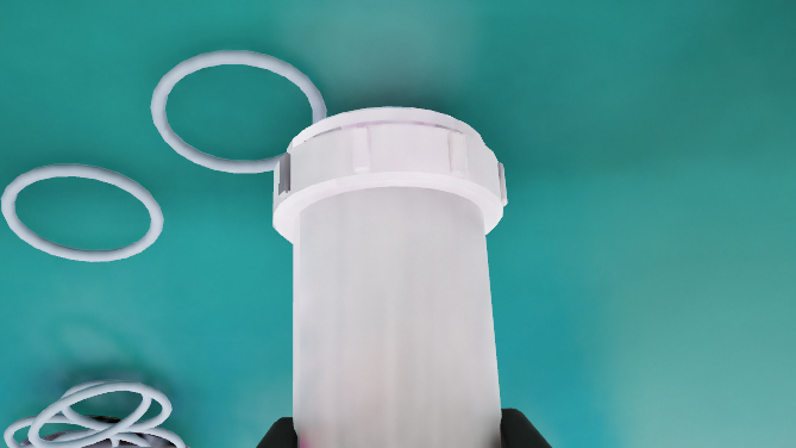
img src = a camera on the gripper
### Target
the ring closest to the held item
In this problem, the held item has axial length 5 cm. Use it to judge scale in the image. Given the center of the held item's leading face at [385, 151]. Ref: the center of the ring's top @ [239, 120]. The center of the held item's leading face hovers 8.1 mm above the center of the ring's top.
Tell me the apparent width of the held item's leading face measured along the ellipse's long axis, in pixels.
198
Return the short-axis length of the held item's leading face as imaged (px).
87
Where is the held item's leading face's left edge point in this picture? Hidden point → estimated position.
[285, 151]
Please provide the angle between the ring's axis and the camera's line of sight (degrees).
47.0
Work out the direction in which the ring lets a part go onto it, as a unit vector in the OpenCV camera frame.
[-0.07, -0.78, 0.62]
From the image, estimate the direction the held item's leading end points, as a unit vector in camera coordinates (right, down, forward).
[-0.05, -0.92, 0.40]
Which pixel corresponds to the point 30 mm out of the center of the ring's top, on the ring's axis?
[225, 304]
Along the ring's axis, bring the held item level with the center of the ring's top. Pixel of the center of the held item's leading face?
[383, 108]
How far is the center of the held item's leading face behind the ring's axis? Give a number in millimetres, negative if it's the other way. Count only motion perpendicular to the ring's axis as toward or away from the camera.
-3
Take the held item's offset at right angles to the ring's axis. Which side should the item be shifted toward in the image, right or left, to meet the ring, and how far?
Left, 20 mm
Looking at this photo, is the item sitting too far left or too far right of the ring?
It's sitting too far right.
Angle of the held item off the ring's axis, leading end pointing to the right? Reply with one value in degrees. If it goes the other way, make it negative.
-0.6
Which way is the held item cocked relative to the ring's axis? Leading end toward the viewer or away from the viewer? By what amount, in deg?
15.1 deg toward
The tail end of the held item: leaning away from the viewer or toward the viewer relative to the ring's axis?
away
